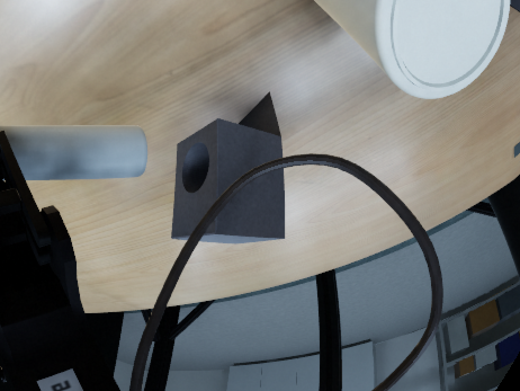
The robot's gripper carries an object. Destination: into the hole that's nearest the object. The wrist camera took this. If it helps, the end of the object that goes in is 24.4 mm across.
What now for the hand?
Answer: Swing the object's back end 13° toward the top of the picture, pivoting on its leading end. Move the object 2.3 mm toward the bottom of the picture and 3.4 mm further from the camera. Then guide it straight in.
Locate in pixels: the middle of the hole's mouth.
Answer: (194, 167)
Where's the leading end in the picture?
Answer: (139, 151)
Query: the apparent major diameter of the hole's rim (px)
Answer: 51 px
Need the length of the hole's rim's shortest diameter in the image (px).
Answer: 25 px
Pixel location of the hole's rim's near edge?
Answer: (208, 170)
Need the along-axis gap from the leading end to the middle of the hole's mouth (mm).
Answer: 33.0 mm
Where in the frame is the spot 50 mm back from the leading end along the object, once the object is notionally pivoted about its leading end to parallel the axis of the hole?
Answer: (33, 127)
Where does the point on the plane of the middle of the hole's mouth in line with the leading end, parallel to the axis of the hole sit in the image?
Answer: (199, 163)
